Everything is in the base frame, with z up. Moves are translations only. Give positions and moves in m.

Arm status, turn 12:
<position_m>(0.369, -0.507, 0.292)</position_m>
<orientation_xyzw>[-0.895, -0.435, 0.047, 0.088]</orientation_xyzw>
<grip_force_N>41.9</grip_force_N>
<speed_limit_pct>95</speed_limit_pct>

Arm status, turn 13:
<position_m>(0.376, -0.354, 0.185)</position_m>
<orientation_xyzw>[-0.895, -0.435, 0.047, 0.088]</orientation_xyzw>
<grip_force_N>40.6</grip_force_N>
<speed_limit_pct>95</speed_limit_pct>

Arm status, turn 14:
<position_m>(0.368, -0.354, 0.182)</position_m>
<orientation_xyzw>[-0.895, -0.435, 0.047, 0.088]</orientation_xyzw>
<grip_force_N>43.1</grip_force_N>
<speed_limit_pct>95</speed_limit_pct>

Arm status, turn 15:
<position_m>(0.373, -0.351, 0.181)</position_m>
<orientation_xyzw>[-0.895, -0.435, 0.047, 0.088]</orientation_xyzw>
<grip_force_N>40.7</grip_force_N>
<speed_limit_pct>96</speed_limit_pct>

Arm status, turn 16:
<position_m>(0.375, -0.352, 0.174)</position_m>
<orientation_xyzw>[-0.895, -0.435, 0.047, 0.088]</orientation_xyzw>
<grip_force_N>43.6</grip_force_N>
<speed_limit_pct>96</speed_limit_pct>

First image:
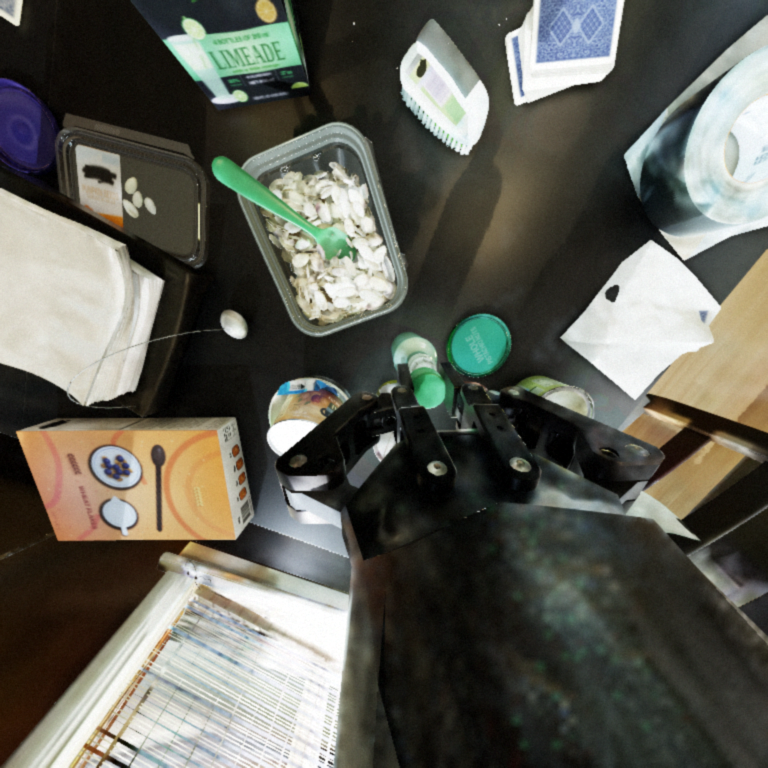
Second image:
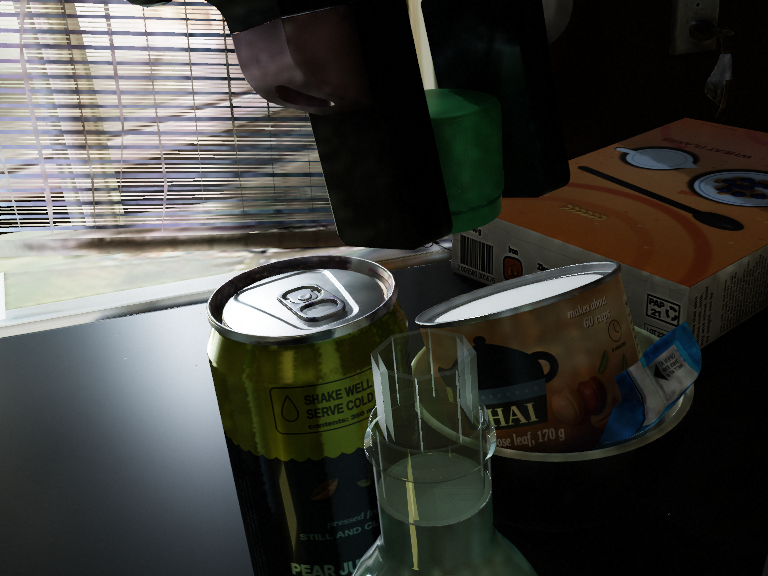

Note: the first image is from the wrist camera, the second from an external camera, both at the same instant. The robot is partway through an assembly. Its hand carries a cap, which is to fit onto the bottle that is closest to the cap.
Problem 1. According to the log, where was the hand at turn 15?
(0.373, -0.351, 0.181)

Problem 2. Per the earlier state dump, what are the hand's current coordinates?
(0.375, -0.352, 0.174)

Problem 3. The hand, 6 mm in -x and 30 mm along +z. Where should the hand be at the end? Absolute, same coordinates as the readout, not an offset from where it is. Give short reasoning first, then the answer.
Now at (0.375, -0.352, 0.174)
Move by (-0.006, 0.000, 0.030)
x: 0.375 - 0.006 = 0.369
y: -0.352 + 0.000 = -0.352
z: 0.174 + 0.030 = 0.204
So: (0.369, -0.352, 0.204)

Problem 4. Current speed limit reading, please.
96%
